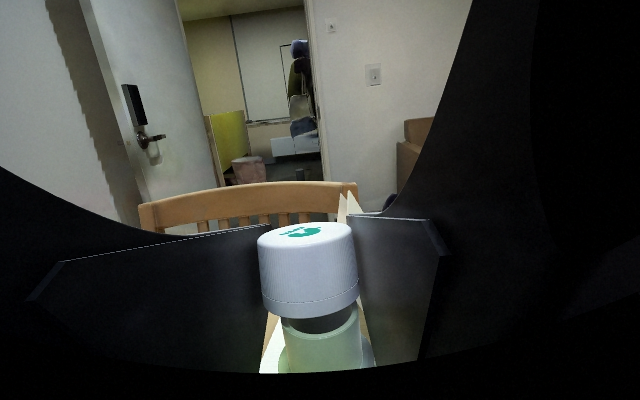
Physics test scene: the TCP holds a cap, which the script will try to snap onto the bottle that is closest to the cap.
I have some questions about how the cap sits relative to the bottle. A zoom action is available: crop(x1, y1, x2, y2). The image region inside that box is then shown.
crop(220, 200, 400, 380)
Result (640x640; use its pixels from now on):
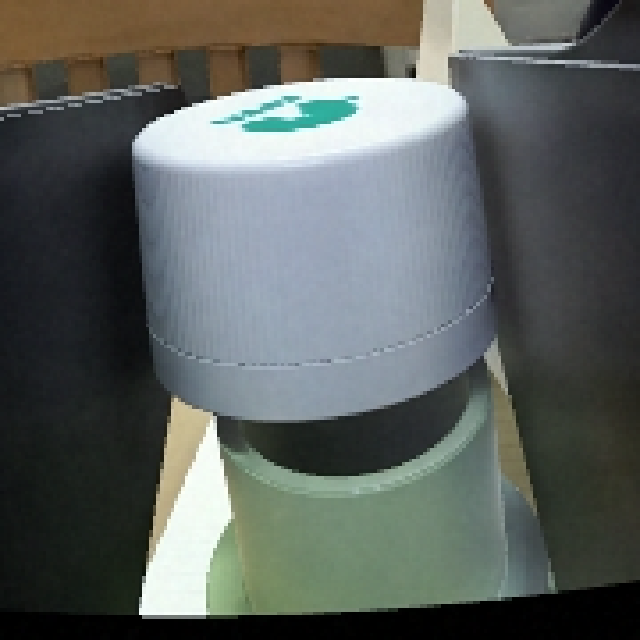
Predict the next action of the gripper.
Tilt the cap's top 11 degrees towards the camera, pivoting on its lower end. Shift the cap 1.6 mm right and 1.5 mm towards the camera. Then guide it straight on.
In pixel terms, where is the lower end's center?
[327, 333]
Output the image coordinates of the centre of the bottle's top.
[352, 388]
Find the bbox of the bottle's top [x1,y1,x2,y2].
[213, 306, 491, 494]
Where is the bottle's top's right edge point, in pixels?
[489, 366]
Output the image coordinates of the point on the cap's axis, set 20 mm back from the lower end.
[300, 118]
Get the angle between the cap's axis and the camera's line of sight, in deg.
66 degrees
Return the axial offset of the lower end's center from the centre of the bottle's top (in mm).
5.1 mm
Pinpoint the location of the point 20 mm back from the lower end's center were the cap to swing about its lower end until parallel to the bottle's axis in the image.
[298, 134]
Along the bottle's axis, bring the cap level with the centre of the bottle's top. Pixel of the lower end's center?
[333, 380]
